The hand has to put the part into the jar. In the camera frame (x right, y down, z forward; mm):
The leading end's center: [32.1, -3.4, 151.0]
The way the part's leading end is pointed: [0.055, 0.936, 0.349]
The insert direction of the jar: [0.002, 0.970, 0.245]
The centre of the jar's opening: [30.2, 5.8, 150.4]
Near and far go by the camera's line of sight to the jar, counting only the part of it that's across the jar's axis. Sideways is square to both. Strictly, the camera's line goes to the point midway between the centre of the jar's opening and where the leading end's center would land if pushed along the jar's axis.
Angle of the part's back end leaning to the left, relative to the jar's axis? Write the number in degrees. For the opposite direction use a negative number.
2

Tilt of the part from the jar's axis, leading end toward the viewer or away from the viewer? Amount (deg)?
Away, 7°

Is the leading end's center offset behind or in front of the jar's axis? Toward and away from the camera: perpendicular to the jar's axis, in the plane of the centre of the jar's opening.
Behind

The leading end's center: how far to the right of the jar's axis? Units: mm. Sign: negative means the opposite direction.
1.3
